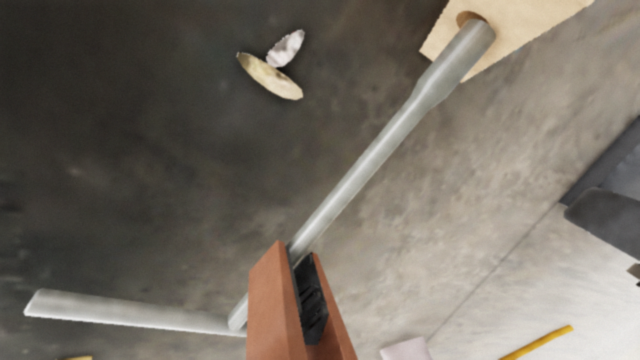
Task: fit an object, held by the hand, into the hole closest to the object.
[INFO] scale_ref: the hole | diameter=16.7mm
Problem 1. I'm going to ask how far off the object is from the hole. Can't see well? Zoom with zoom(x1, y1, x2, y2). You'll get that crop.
zoom(380, 0, 570, 190)
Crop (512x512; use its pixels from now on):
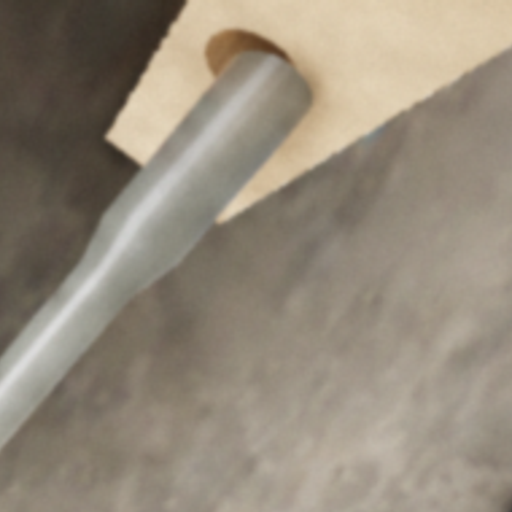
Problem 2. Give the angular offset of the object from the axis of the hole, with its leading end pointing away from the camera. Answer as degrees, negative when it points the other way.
0
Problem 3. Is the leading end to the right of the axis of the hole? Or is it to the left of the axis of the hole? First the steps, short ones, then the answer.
Leading end at (269, 86), hole at (251, 71)
Gap along the axis ≈ 1.6 mm
Pushed straight in, it lands at (277, 77)
Its miss has a component of 23.4 px to the right
Scale that way ≈ 6.49 px/mm
Offset = 23.4 / 6.49 = 3.6 mm
Final answer: Right
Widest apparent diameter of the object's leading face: 94 px
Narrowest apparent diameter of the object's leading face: 56 px
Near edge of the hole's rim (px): (273, 42)
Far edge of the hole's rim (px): (233, 95)
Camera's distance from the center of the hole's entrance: 14.0 cm
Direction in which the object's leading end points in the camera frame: [0.61, -0.76, -0.23]
